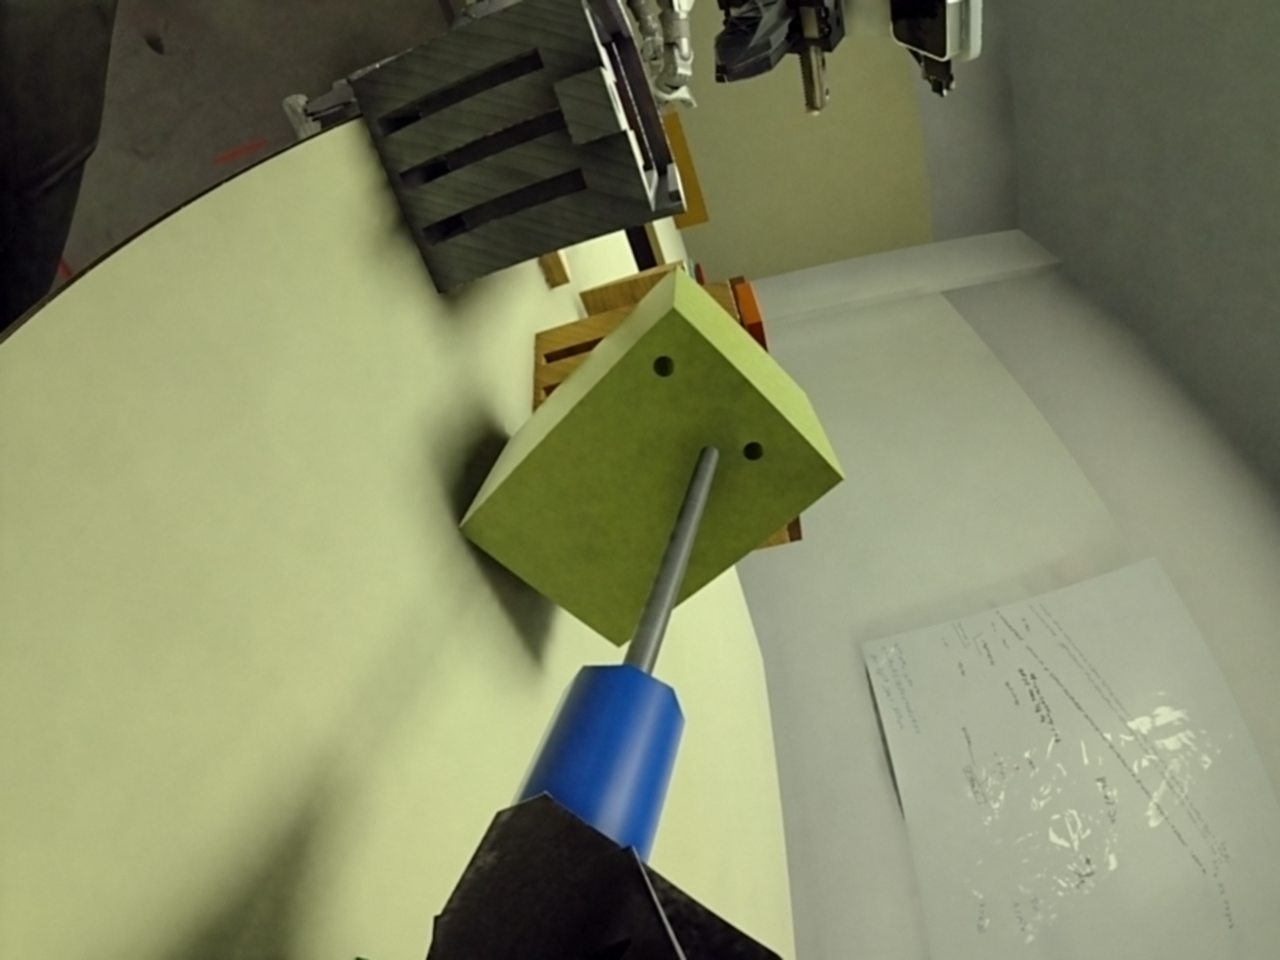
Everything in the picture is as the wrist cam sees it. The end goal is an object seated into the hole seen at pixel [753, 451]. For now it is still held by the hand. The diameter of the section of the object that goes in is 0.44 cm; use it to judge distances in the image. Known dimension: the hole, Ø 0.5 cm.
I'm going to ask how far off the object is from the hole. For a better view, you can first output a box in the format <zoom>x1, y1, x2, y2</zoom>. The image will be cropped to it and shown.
<zoom>580, 380, 770, 570</zoom>
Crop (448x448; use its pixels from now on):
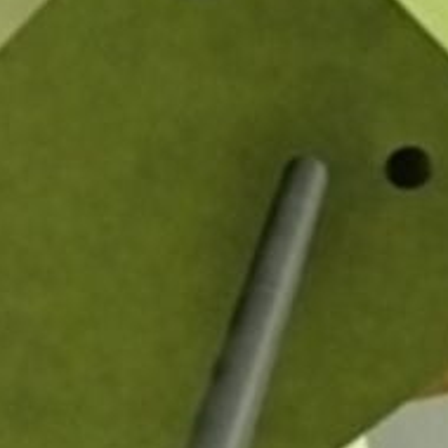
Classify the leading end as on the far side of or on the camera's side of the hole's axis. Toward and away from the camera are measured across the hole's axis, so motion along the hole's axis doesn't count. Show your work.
Leading end at [307, 168], hole at [409, 168]
Gap along the axis ≈ 2.7 mm
Pushed straight in, it lands at [306, 156]
Its miss has a component of 26.9 px towards the camera
Scale that way ≈ 8.76 px/mm
Offset = 26.9 / 8.76 = 3.1 mm
Answer: camera's side
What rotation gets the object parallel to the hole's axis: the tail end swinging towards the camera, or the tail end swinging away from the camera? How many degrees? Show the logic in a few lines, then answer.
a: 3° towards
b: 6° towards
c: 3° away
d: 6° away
Leading end at [307, 168]
30 mm back along its center line: [257, 321]
If it were straight, that would be at [319, 333]
The difference has a component of 17.8 px towards the camera
At about 10.3 px/mm, that's 17.8 / 10.3 = 1.7 mm
Its tail end leans asin(1.7 / 30) = 3° that way, so its leading end points away from the camera
Answer: c
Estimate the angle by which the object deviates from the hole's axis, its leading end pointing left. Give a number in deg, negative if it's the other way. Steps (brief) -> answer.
Leading end at [307, 168]
30 mm back along its center line: [257, 321]
If it were straight, that would be at [319, 333]
The difference has a component of 59.1 px left
At about 12.24 px/mm, that's 59.1 / 12.24 = 4.8 mm
Its tail end leans asin(4.8 / 30) = 9° that way, so its leading end points right
Answer: -9
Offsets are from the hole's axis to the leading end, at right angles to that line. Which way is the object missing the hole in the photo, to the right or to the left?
It's missing it to the left.
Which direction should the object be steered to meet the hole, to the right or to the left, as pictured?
It should be steered to the right.
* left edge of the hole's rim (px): [384, 171]
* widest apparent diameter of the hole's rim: 49 px
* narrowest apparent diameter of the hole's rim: 44 px
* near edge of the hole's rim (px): [406, 146]
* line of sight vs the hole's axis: 27°
